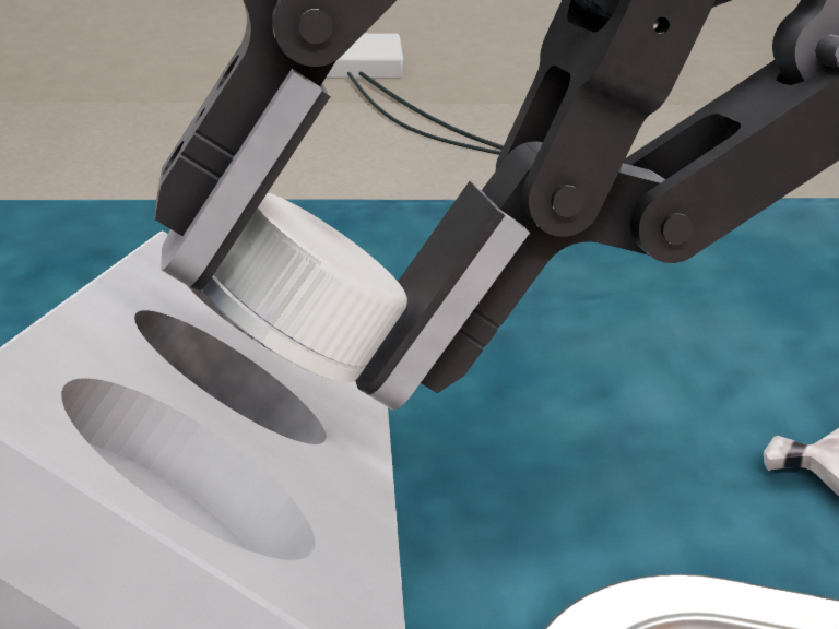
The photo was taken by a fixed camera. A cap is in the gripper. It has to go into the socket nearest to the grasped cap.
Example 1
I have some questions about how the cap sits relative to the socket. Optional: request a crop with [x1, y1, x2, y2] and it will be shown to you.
[50, 150, 370, 470]
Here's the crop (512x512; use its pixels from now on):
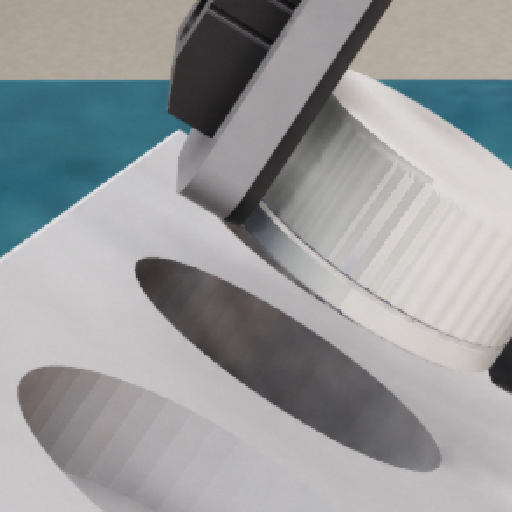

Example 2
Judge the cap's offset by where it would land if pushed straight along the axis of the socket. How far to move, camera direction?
3 mm away from the camera.

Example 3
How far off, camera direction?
3 mm too close to the camera.

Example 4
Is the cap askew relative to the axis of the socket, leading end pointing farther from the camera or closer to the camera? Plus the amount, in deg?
4° farther

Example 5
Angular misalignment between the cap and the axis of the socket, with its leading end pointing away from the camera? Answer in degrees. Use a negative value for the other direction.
+4

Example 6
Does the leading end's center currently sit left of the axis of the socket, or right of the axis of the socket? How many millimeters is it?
1 mm right

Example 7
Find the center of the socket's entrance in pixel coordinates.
(291, 362)

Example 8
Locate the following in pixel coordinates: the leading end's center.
(361, 278)

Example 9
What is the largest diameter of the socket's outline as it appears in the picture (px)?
365

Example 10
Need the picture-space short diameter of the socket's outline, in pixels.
83

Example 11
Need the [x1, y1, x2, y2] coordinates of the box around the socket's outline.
[135, 257, 441, 472]

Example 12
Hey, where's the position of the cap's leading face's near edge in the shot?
(338, 312)

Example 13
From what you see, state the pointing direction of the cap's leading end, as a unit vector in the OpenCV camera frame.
[-0.57, 0.80, 0.18]

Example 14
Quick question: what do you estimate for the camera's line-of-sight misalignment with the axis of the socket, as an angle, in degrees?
77

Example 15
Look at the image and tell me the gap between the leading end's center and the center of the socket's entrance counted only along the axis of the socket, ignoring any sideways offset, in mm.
12
